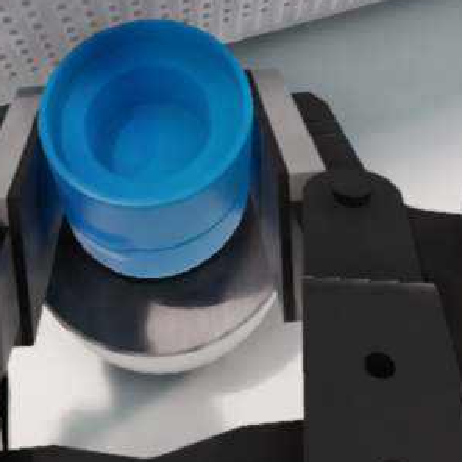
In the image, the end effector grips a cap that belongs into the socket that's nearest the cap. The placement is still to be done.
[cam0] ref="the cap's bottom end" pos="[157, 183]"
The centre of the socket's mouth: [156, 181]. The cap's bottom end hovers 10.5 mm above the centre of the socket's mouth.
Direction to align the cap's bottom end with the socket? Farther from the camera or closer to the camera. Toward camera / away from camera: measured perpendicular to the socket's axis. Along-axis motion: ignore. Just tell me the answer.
farther
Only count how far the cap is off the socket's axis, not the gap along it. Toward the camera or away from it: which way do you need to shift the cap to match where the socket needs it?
Away
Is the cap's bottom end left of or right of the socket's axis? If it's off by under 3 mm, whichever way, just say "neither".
neither
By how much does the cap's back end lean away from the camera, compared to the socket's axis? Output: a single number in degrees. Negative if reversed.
+13
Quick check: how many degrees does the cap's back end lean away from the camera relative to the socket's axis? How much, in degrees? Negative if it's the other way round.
+13
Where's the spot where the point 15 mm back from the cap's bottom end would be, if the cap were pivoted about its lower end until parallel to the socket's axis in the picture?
[153, 154]
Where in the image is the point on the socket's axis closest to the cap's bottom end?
[153, 163]
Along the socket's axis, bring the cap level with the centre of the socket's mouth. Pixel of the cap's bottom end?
[160, 200]
